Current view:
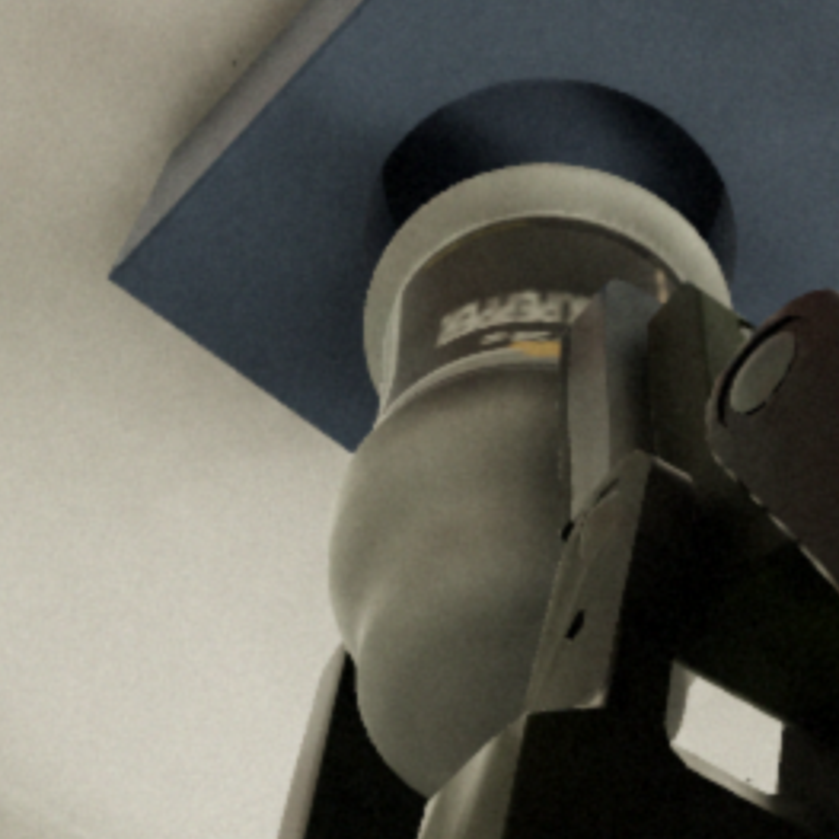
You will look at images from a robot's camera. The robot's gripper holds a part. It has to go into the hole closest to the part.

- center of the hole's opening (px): x=549, y=252
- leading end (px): x=549, y=332
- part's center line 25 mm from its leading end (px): x=541, y=437
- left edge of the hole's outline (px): x=362, y=243
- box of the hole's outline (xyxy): [362, 78, 737, 406]
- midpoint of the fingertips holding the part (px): x=536, y=508
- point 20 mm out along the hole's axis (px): x=546, y=332
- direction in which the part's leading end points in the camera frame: [0.01, -0.45, 0.89]
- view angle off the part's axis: 27.1°
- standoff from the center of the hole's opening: 20 mm
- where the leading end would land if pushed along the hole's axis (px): x=552, y=252
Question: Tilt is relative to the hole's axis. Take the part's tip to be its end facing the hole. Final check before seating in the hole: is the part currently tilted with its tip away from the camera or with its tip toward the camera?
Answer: It is tilted with its tip 5.0° away from the camera.
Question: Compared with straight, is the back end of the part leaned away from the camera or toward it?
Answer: Toward the camera
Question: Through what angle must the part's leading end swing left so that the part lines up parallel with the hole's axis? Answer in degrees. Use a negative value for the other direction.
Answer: +0.7
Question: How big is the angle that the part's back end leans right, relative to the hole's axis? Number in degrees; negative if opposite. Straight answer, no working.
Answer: -0.7
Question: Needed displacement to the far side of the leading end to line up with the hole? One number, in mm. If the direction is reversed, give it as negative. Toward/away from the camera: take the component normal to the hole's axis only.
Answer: 0
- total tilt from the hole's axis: 5.1°
